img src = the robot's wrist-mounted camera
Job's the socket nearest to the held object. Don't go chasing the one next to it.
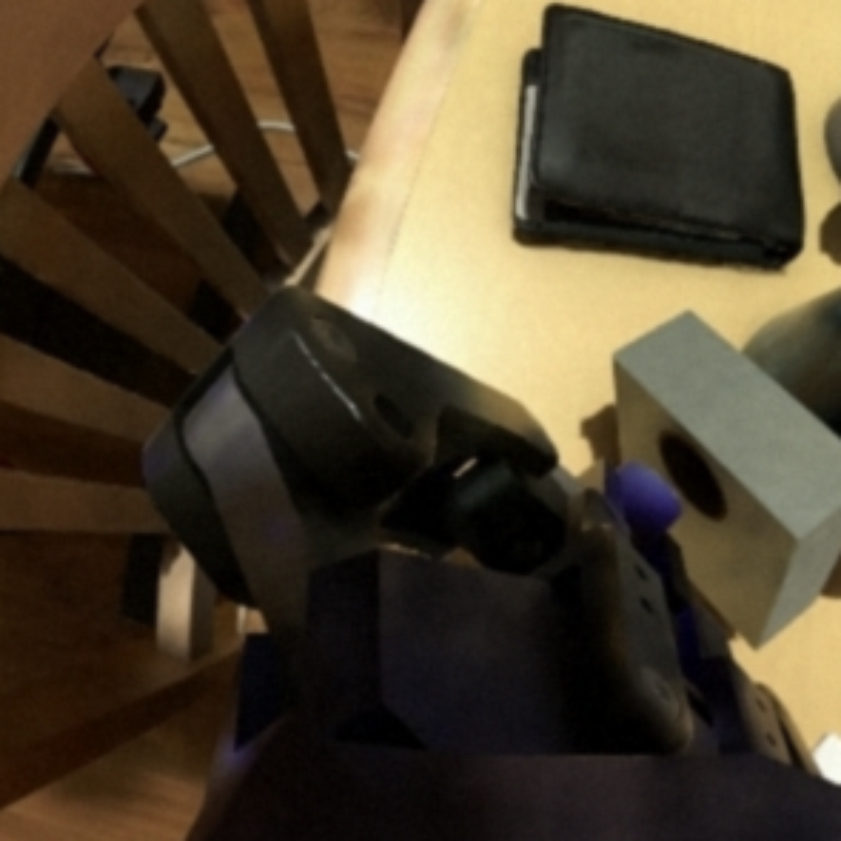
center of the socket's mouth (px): (691, 476)
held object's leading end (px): (652, 489)
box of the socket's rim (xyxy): [661, 435, 722, 516]
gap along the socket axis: 12.5 mm
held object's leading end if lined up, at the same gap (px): (652, 503)
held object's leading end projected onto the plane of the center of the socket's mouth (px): (692, 462)
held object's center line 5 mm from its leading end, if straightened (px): (636, 500)
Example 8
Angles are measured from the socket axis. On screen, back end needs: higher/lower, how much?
Higher, 11°
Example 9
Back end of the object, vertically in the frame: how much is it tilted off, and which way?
11°, down
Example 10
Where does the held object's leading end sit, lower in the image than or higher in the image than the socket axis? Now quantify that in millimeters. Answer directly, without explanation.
2.8 mm higher
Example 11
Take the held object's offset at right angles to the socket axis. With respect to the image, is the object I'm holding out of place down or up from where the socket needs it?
up
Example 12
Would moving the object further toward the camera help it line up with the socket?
No
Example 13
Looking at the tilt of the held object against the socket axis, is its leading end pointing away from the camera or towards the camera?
away
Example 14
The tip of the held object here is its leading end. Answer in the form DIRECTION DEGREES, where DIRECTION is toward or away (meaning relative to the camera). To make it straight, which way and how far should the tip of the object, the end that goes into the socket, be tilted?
toward 4
